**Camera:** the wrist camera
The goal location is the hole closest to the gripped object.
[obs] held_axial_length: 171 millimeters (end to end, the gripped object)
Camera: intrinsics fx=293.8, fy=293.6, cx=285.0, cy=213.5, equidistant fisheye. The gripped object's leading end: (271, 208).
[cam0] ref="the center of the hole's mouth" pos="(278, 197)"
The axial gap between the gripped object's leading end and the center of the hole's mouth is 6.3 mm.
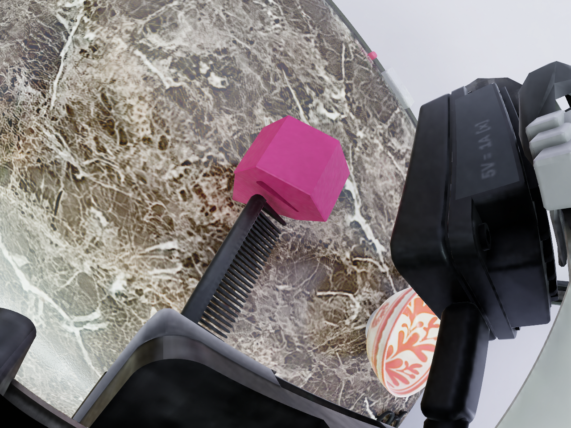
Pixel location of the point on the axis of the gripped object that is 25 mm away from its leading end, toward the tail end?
(251, 244)
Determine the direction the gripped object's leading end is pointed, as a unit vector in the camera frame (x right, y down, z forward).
[0.35, -0.71, 0.62]
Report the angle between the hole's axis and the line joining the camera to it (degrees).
73
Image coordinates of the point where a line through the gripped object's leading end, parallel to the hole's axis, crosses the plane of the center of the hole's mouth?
(276, 198)
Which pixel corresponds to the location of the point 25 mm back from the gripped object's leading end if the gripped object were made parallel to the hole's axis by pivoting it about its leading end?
(248, 249)
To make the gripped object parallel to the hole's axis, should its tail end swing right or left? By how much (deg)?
1 degree left
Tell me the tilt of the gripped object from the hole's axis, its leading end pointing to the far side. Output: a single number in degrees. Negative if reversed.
23
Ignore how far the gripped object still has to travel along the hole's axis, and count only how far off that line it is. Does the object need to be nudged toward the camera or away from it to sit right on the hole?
Toward it
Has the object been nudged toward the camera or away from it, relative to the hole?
Away from it
